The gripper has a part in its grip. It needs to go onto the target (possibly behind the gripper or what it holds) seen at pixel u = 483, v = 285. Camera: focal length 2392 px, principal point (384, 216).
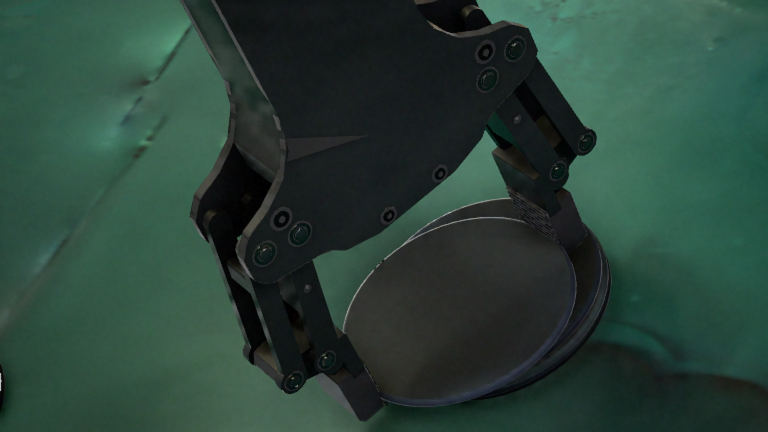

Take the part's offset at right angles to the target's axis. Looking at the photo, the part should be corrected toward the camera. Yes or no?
No
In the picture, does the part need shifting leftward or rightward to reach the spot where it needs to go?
It needs shifting rightward.
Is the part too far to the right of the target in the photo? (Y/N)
N
